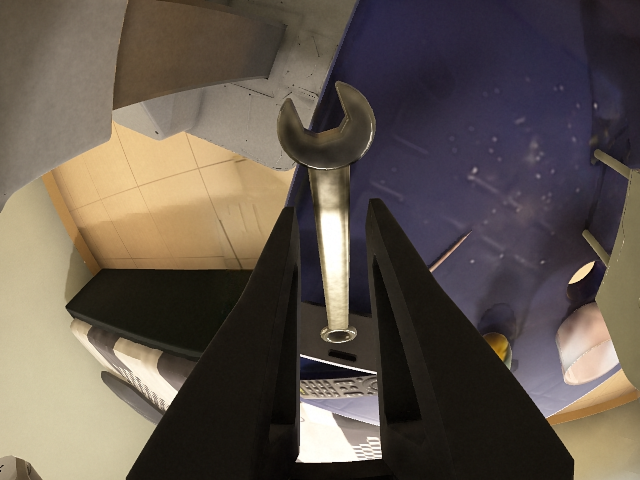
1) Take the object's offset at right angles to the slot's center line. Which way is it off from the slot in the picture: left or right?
Left
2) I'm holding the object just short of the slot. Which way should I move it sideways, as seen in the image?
Right.
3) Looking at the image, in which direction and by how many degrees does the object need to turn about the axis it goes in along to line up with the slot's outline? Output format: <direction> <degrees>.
clockwise 17
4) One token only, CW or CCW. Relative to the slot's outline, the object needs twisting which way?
CW
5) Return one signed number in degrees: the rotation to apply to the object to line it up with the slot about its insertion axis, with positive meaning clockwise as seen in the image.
17
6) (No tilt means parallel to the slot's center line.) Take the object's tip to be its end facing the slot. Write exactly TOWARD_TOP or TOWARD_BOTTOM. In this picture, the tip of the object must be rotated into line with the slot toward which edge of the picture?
TOWARD_TOP
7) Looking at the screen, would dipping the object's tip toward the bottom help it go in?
No
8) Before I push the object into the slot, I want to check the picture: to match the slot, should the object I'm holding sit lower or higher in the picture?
lower
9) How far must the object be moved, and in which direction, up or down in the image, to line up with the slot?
5 mm down
